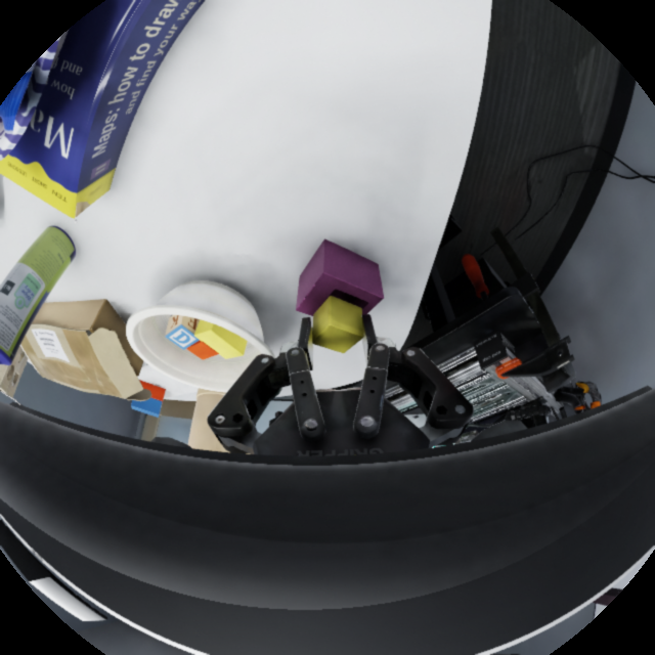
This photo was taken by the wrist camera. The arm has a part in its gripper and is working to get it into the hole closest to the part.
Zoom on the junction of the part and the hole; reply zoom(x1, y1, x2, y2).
zoom(270, 240, 380, 350)
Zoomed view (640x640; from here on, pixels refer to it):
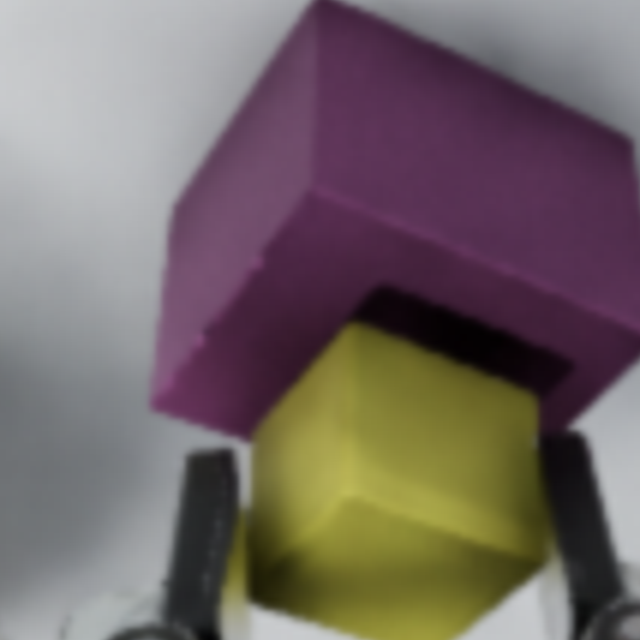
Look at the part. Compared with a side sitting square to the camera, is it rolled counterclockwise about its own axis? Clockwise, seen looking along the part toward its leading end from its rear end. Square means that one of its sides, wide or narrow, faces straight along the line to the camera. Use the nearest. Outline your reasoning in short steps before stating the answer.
Across its leading end, its midline runs from (297, 374) to (483, 446)
Square to the camera, that would run from (284, 411) to (501, 411)
So it's rolled about 31° clockwise
=> no
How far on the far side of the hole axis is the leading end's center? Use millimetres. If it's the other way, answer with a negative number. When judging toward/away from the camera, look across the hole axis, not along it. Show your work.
Leading end at (392, 411), hole at (423, 387)
Gap along the axis ≈ 1.2 mm
Pushed straight in, it lands at (392, 404)
Its miss has a component of 16.3 px farther from the camera
Scale that way ≈ 4.85 px/mm
Offset = 16.3 / 4.85 = 3.4 mm
=> 3.4
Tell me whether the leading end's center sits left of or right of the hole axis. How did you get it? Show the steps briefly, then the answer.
Leading end at (392, 411), hole at (423, 387)
Gap along the axis ≈ 1.2 mm
Pushed straight in, it lands at (392, 404)
Its miss has a component of 30.6 px left
Scale that way ≈ 7.54 px/mm
Offset = 30.6 / 7.54 = 4.1 mm
=> left
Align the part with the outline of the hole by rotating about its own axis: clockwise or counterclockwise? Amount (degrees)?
counterclockwise, 1°
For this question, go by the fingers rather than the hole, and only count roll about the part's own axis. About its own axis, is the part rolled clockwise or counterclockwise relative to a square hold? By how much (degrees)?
clockwise, 34°
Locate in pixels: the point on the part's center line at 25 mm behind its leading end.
(392, 568)
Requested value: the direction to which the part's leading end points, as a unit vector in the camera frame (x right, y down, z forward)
[0.02, -0.81, 0.58]
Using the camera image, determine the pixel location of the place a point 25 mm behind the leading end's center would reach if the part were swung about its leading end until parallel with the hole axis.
(394, 567)
